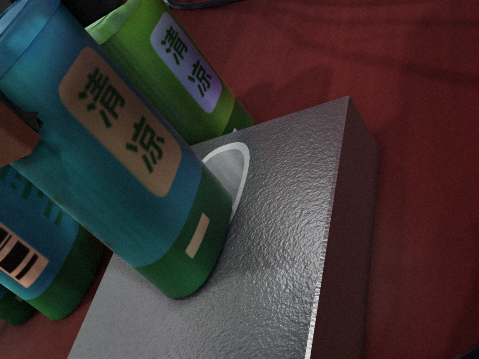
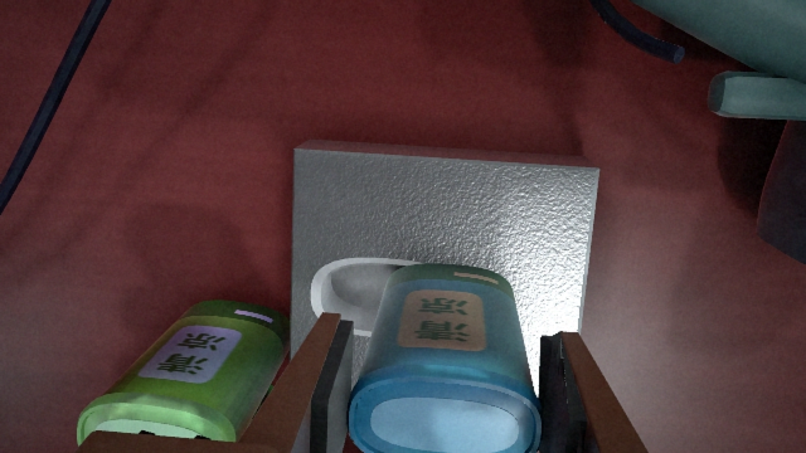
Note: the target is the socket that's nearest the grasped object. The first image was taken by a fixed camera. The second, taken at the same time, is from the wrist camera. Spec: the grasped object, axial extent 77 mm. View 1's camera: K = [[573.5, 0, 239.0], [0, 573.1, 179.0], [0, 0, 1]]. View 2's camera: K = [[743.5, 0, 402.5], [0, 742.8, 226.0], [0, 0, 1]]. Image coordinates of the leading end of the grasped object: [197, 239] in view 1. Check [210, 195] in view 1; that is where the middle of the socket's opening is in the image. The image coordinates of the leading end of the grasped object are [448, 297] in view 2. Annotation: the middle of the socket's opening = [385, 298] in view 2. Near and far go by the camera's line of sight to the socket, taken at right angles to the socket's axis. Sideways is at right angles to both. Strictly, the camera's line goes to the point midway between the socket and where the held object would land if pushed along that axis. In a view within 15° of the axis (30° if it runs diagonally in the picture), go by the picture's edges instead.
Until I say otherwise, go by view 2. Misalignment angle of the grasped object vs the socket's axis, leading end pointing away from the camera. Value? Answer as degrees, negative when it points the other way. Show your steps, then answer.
If it were straight, the grasped object would be seen about 18° from end-on
It's seen about 20° from end-on
Its back end leans 20 - 18 = 2° away from the camera, so its leading end points toward the camera
So: -2

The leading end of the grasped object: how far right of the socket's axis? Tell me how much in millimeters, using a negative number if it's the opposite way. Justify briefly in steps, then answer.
Leading end at [448, 297], socket at [385, 298]
Gap along the axis ≈ 1.7 mm
Pushed straight in, it lands at [449, 295]
Its miss has a component of 62.0 px right
Scale that way ≈ 3.27 px/mm
Offset = 62.0 / 3.27 = 19.0 mm
So: 19.0

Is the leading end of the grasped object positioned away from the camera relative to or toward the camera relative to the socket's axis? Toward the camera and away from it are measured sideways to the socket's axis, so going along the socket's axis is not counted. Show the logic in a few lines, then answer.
View 2: leading end at [448, 297], socket at [385, 298]
View 1: leading end at [197, 239], socket at [210, 195]
Let g be the gap along the axis, d the offset away from view 2's camera, and s the offset to the right in view 2
s ≈ 19.0 mm
In view 2 it looks -5.7 mm out along the axis: 0.33 g + 0.94 d - 0.12 s = -5.7
In view 1 it looks -7.2 mm out along the axis: 0.84 g + 0.41 d - 0.36 s = -7.2
Solving: g = 1.6 mm, d = -4.2 mm
So: Toward
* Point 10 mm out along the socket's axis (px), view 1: [192, 175]
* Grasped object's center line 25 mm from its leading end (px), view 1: [142, 185]
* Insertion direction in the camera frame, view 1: [0.53, 0.64, 0.56]
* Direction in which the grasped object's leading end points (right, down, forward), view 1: [0.55, 0.64, 0.54]
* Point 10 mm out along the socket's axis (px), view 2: [382, 309]
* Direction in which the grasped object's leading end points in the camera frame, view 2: [0.07, -0.25, 0.97]
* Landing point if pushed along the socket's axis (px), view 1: [200, 243]
